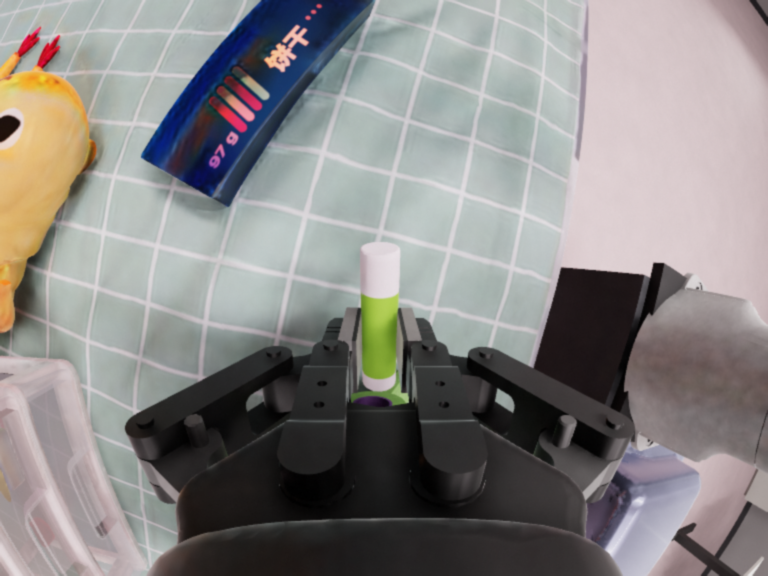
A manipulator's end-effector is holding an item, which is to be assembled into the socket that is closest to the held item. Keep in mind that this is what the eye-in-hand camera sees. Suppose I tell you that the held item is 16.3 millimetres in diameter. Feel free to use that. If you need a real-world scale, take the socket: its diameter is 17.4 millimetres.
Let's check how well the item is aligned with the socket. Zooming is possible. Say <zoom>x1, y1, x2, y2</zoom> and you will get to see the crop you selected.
<zoom>300, 250, 490, 440</zoom>
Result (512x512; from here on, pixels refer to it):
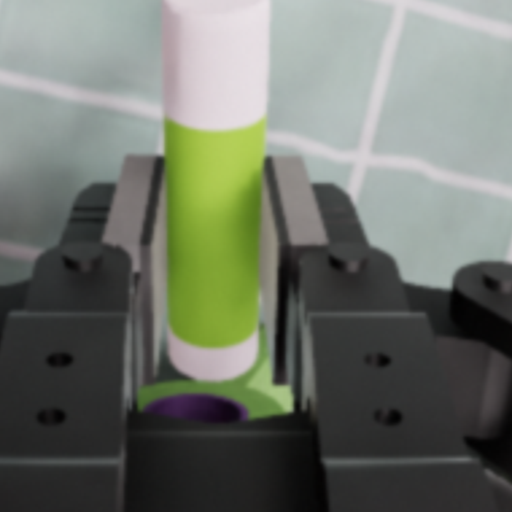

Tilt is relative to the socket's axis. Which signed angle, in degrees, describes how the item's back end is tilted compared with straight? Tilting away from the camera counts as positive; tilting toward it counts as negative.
-20°

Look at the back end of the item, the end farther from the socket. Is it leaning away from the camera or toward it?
Toward it

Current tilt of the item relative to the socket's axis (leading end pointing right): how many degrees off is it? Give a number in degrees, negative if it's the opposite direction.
0

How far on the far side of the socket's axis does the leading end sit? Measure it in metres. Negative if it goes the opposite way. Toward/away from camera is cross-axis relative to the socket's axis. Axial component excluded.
0.0017
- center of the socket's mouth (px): [194, 414]
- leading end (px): [212, 354]
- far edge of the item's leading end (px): [212, 326]
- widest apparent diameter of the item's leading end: 88 px
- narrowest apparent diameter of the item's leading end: 57 px
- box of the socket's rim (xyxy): [148, 395, 241, 433]
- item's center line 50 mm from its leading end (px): [214, 112]
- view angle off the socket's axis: 66°
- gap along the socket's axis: 0.0115 m
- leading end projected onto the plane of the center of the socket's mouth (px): [212, 410]
